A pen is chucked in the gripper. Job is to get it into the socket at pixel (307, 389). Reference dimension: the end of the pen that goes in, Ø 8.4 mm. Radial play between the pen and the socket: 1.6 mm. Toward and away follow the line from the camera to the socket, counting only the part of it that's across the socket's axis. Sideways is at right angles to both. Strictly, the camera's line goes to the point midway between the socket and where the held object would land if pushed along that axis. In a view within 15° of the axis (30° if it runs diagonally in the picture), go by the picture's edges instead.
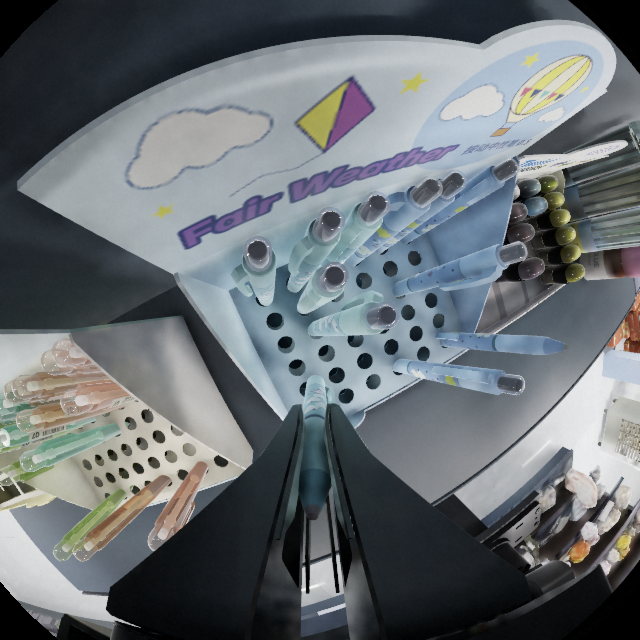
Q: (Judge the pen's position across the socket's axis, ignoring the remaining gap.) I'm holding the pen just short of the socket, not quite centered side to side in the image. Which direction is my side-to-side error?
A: Rightward.
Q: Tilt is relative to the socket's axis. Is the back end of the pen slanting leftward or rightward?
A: It slants leftward.
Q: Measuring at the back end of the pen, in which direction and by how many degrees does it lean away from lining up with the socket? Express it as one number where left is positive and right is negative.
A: +6.4°
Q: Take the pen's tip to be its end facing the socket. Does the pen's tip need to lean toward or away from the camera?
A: It needs to lean toward the camera.
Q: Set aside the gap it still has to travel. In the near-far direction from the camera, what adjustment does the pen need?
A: Move it farther from the camera.
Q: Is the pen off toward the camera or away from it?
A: toward
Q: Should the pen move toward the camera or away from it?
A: away
